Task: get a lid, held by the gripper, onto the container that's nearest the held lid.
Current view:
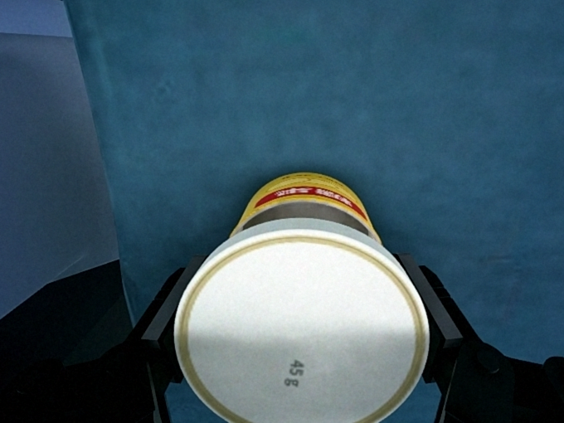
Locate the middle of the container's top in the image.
[303, 275]

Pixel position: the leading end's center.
[301, 326]

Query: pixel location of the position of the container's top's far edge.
[301, 338]

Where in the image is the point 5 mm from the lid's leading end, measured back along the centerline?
[301, 338]

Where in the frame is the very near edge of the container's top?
[306, 197]

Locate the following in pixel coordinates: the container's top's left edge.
[220, 272]

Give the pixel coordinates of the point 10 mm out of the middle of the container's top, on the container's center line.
[303, 291]

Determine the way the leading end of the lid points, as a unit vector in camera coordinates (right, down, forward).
[0.02, -0.24, 0.97]

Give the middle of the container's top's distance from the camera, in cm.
12.8 cm

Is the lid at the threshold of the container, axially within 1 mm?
no

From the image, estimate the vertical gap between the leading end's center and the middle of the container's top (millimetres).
30.7 mm

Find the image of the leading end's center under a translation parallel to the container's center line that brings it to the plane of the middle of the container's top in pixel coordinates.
[303, 268]

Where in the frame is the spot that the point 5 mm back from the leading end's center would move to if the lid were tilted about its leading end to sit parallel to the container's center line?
[301, 339]

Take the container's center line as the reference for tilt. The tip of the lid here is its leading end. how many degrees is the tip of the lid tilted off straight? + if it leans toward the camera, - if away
-5°

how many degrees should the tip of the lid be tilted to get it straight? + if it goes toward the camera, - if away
+5°

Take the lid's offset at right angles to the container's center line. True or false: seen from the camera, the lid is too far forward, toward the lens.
True

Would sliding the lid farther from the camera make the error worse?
No

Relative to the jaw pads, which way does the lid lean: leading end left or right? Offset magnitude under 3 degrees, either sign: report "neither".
neither
